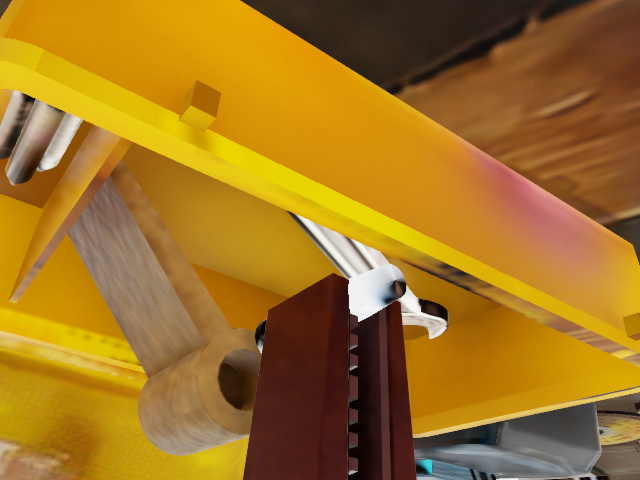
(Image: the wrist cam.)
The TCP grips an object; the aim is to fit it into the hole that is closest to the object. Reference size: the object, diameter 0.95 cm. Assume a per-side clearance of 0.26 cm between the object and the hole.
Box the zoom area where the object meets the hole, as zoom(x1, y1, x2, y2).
zoom(170, 220, 360, 410)
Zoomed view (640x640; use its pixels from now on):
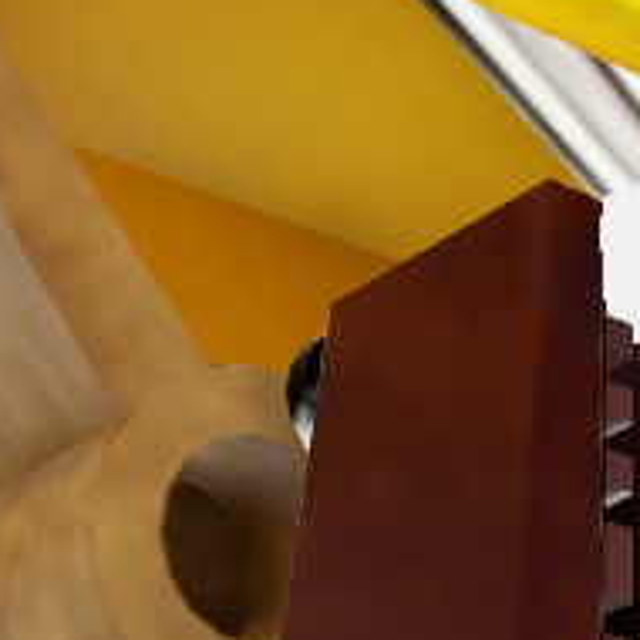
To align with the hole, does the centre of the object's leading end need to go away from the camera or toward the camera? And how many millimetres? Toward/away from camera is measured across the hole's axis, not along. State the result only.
3.3 mm toward
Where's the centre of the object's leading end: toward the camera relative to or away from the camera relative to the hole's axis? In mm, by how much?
3.3 mm away
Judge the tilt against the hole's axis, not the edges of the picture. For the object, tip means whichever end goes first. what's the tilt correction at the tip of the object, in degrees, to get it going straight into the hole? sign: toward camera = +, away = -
-4°
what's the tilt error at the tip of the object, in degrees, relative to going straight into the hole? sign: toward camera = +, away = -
+4°
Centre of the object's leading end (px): (346, 402)
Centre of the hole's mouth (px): (256, 536)
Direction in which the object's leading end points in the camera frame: [-0.63, 0.39, 0.67]
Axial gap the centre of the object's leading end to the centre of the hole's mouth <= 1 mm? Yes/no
No
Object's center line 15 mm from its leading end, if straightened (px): (473, 337)
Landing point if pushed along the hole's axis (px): (259, 447)
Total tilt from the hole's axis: 4°
